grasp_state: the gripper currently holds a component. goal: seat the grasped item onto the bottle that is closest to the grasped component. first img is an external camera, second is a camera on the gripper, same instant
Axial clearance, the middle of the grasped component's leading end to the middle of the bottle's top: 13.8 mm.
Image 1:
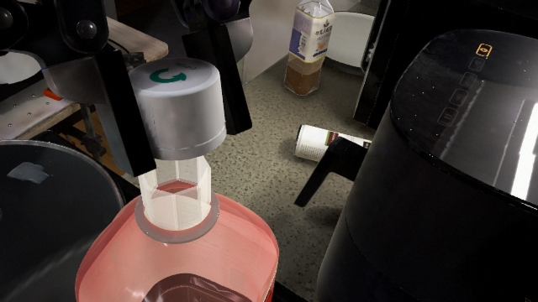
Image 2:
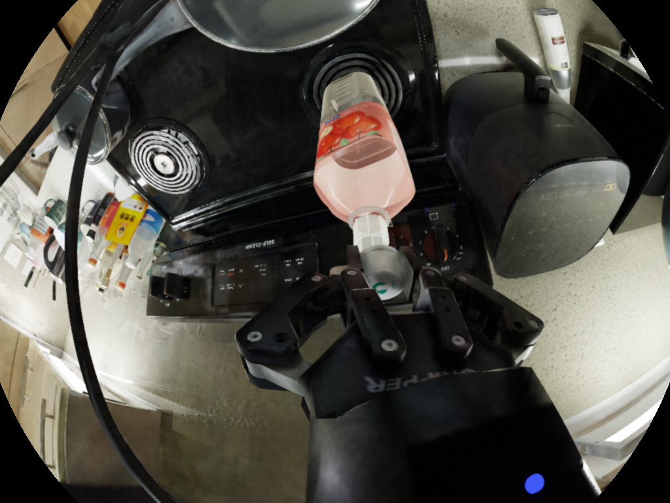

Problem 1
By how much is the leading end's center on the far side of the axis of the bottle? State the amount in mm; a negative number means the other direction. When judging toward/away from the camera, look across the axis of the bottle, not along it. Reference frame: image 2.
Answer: 0
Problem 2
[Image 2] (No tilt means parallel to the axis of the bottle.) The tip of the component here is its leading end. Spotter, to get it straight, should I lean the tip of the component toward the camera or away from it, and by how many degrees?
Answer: Toward the camera, 12°
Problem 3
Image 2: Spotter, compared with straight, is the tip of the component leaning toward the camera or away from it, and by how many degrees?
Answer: Away from the camera, 12°
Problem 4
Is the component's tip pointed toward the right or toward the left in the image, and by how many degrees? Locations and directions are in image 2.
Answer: Toward the left, 3°
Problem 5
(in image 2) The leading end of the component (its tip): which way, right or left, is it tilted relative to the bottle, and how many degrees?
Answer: Left, 3°
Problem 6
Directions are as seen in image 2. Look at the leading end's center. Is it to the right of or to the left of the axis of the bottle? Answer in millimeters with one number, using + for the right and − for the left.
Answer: +4
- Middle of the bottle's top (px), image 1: (174, 168)
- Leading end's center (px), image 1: (181, 135)
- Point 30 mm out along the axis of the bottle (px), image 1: (169, 104)
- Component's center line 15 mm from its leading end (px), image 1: (175, 96)
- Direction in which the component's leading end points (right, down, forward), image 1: [0.01, 0.83, 0.56]
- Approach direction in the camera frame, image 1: [-0.11, 0.71, 0.69]
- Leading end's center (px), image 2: (378, 260)
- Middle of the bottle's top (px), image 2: (371, 245)
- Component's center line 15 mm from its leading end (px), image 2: (381, 277)
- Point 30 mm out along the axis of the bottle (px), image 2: (374, 282)
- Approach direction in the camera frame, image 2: [0.01, -0.83, 0.55]
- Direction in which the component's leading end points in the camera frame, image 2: [0.00, -0.70, 0.71]
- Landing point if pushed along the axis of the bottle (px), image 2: (377, 244)
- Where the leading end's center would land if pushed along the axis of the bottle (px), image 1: (182, 162)
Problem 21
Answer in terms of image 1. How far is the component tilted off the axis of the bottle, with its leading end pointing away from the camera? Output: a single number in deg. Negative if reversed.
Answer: -11
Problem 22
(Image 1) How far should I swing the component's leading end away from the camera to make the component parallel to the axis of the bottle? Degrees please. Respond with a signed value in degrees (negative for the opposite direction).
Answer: +11
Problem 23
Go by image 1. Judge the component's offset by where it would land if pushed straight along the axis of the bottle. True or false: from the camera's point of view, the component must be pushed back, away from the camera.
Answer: False
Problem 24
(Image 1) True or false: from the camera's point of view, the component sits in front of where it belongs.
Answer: False
